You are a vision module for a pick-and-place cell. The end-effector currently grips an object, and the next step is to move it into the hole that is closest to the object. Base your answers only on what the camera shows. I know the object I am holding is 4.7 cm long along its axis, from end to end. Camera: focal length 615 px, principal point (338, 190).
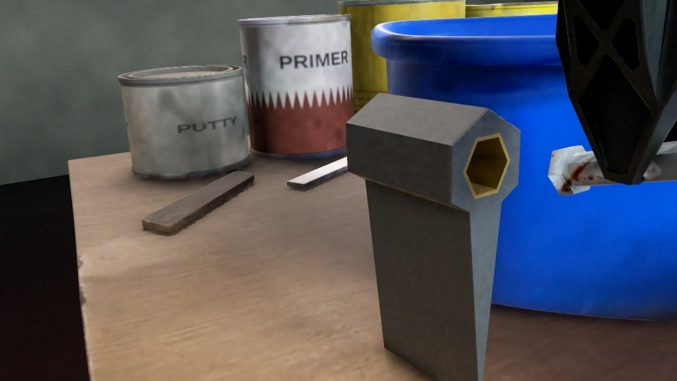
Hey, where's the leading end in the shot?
(563, 171)
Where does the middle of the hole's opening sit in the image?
(487, 166)
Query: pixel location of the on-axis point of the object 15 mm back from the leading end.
(624, 165)
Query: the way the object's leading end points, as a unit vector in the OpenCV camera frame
[-0.53, 0.05, 0.85]
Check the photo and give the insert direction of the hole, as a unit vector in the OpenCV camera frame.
[-0.58, -0.21, 0.78]
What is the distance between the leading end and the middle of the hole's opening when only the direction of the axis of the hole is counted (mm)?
21.6
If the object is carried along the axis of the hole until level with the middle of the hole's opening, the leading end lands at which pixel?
(489, 155)
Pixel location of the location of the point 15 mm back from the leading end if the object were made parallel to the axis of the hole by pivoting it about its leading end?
(625, 184)
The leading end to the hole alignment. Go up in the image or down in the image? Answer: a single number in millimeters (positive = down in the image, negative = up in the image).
+2.8
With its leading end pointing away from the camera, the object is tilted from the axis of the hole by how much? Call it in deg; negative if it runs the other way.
+7
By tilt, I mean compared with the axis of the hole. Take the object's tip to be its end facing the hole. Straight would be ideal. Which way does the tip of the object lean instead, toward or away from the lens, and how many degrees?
Away from the lens, 7°
